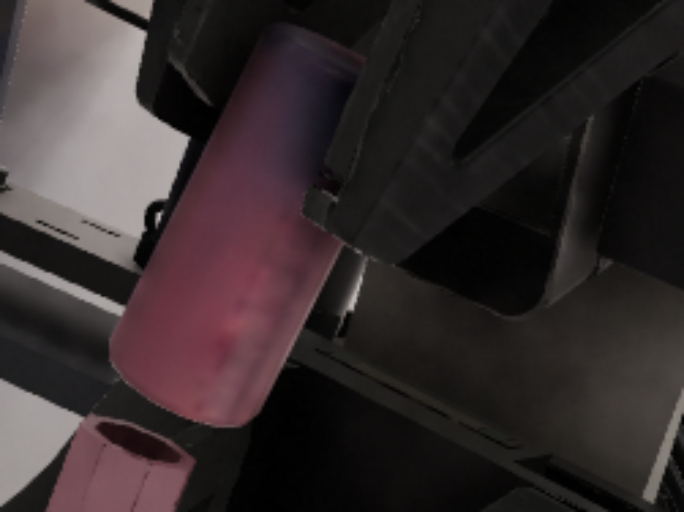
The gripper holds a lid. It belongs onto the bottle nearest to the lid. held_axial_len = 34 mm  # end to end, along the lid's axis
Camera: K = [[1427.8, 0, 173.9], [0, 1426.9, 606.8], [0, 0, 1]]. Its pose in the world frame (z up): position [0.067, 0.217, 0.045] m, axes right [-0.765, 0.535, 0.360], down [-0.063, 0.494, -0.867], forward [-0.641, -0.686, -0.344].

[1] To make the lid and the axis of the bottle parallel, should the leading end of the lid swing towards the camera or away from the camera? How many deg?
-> Towards, 10 deg
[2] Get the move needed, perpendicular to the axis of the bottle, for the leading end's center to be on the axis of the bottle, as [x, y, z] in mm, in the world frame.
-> [2.6, 0.3, 0.0]
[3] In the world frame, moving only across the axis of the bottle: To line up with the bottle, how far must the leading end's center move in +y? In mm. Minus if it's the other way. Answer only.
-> 0
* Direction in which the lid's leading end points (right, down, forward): [-0.42, 0.77, 0.49]
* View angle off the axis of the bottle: 75 deg
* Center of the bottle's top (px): (138, 441)
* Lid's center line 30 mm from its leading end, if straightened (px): (300, 80)
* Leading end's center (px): (180, 385)
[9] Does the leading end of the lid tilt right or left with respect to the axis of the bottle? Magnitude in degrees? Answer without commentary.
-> Left, 5 deg
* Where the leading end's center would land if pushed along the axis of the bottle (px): (157, 443)
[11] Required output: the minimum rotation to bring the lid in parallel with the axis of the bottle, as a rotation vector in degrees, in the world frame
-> [10, -3, 0]
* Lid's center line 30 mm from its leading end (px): (324, 96)
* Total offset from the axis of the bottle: 3 mm
